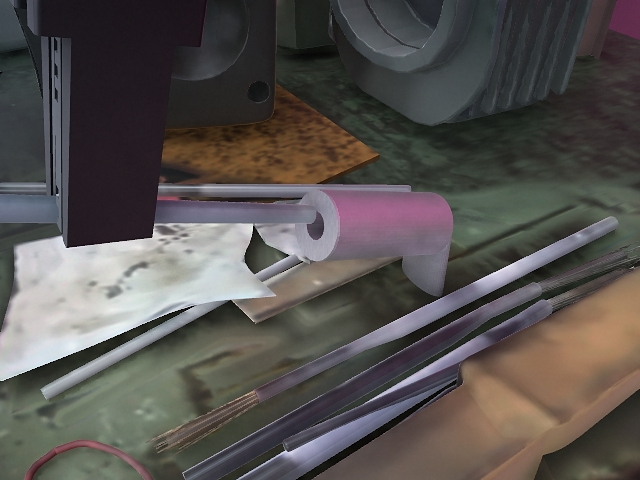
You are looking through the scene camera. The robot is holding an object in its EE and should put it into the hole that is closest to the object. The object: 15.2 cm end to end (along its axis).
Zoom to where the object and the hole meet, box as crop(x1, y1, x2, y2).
crop(210, 130, 360, 280)
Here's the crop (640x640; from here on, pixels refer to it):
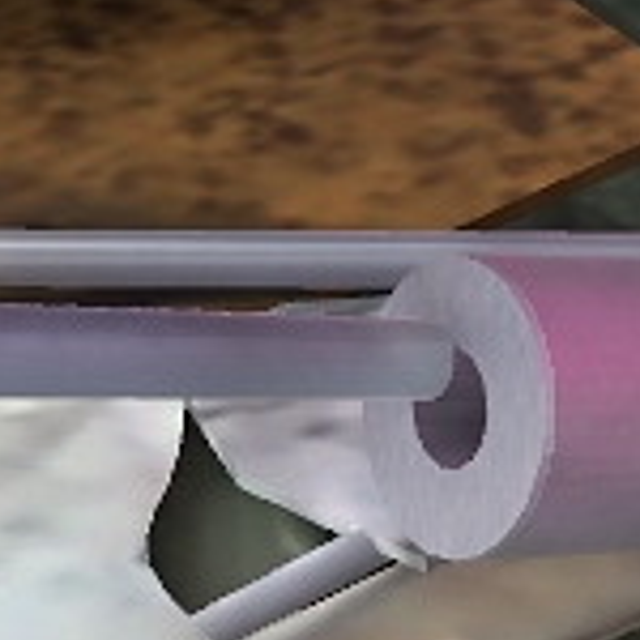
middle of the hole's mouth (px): (449, 407)
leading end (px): (429, 359)
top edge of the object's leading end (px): (429, 317)
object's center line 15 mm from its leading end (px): (209, 357)
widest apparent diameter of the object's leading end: 81 px
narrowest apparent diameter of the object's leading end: 49 px
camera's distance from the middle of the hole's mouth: 14.5 cm
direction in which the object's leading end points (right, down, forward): [0.79, -0.02, 0.61]
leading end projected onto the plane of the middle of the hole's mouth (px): (440, 359)

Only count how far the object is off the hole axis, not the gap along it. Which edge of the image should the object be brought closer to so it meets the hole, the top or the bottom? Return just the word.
bottom
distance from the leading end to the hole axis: 3.0 mm
